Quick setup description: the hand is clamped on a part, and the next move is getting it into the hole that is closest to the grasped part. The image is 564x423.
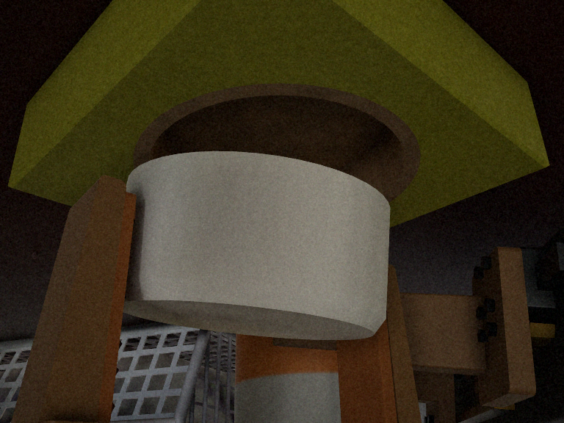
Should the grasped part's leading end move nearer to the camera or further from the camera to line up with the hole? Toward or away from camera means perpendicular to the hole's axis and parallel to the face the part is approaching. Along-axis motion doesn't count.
Further
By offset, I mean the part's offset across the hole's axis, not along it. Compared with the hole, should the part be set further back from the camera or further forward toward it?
Further back
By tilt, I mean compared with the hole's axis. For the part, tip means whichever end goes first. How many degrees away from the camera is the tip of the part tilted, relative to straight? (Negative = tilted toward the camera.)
-8.5°
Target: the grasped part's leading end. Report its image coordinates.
(259, 205)
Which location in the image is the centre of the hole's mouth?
(277, 174)
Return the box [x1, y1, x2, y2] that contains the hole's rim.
[149, 95, 405, 226]
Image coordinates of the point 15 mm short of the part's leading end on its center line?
(250, 279)
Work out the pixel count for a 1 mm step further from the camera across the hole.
2.4
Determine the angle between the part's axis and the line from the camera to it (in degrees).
71.8°
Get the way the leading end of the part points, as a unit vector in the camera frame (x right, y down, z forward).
[0.10, -0.95, 0.31]
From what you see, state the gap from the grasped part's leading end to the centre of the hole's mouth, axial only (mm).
8.6 mm
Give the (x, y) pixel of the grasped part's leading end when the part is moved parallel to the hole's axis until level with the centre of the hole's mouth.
(259, 168)
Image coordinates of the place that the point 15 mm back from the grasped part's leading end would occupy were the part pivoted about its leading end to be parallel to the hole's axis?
(258, 276)
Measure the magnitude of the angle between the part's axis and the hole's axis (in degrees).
10.6°
